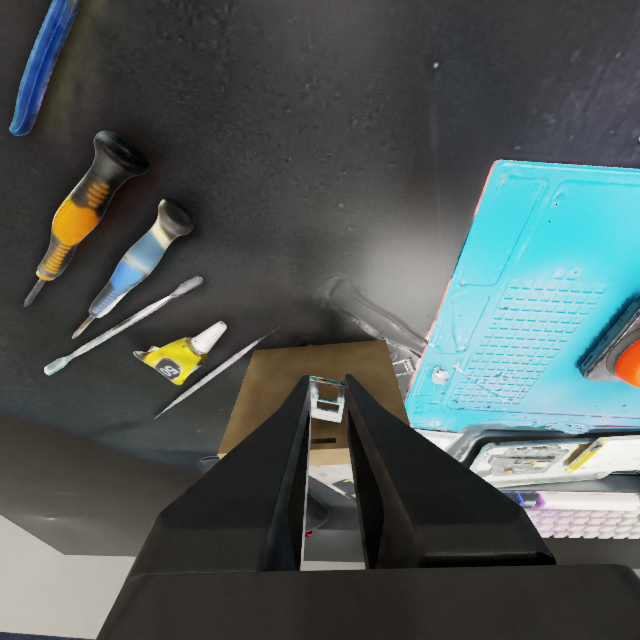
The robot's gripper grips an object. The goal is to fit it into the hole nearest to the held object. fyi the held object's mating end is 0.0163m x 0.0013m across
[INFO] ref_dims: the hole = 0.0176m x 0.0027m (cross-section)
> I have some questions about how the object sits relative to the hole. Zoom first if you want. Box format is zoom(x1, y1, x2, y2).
zoom(230, 340, 380, 490)
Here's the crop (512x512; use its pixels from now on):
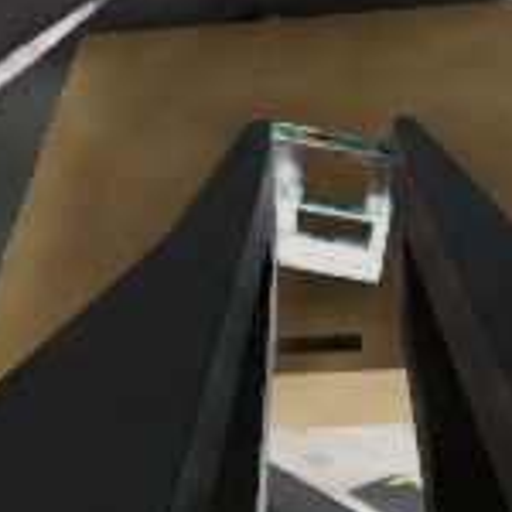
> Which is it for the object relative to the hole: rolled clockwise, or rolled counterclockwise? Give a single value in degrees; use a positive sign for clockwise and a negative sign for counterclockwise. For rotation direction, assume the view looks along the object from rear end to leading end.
9.9
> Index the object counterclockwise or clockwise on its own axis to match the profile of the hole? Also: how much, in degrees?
9.9° counterclockwise
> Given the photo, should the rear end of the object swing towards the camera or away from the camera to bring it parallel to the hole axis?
away
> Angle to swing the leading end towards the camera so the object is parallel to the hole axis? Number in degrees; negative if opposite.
12.2
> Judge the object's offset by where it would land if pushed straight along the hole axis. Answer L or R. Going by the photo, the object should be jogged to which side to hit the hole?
L
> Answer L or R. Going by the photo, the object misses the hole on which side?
R
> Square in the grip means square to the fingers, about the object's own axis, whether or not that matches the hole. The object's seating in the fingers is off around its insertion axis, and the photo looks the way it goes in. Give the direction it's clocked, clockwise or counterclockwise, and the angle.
clockwise, 11.8°
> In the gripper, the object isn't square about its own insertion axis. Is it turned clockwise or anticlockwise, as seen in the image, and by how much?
clockwise, 11.8°
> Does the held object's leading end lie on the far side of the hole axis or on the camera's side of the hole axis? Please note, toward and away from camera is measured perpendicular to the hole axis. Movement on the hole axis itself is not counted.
far side
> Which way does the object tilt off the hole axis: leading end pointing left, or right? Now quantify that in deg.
6.5° left
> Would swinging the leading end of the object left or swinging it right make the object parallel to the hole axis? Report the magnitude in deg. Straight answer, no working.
6.5° right
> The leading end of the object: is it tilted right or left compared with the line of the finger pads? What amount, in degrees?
2.4° left
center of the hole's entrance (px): (303, 345)
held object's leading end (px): (327, 270)
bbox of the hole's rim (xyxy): [245, 334, 361, 356]
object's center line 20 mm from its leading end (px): (333, 207)
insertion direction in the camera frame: [0.13, 0.82, 0.56]
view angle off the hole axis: 31.5°
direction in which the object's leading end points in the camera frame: [-0.02, 0.70, 0.71]
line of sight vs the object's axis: 24.2°
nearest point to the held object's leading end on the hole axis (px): (297, 319)
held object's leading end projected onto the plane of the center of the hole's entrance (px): (332, 296)
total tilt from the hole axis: 13.8°
